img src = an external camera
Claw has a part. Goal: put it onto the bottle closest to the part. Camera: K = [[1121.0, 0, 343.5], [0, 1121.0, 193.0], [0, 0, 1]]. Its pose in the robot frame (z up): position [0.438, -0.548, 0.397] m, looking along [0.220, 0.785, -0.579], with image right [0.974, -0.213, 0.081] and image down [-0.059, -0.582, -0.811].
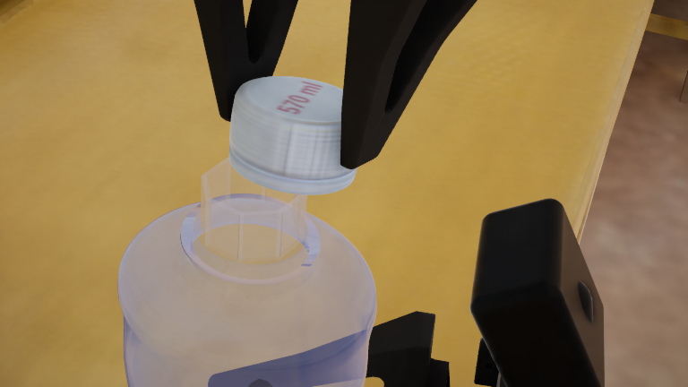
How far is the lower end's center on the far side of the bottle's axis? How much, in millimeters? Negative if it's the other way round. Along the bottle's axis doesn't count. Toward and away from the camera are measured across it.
-2.0
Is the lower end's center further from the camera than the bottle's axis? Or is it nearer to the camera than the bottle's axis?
nearer
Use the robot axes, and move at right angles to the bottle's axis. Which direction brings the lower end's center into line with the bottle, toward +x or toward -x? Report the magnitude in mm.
8.8 mm -x
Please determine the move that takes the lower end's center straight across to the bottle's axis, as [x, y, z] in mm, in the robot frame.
[-8.8, 3.8, 0.0]
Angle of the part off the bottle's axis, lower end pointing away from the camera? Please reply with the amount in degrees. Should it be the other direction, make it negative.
-10
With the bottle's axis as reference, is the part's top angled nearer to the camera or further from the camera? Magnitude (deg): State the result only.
10° further
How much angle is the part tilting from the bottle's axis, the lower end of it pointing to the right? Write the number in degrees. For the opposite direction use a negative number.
-6
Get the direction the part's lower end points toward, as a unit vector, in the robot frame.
[-0.13, -0.15, -0.98]
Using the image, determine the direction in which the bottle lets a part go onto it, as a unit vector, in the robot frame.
[0.00, 0.00, -1.00]
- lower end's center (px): [291, 166]
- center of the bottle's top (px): [253, 184]
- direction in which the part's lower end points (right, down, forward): [-0.17, 0.89, 0.42]
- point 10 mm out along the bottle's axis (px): [255, 151]
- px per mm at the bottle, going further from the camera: 2.3
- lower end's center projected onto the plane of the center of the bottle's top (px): [290, 190]
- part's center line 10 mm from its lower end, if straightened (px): [294, 133]
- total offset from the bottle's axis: 9.6 mm
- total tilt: 11°
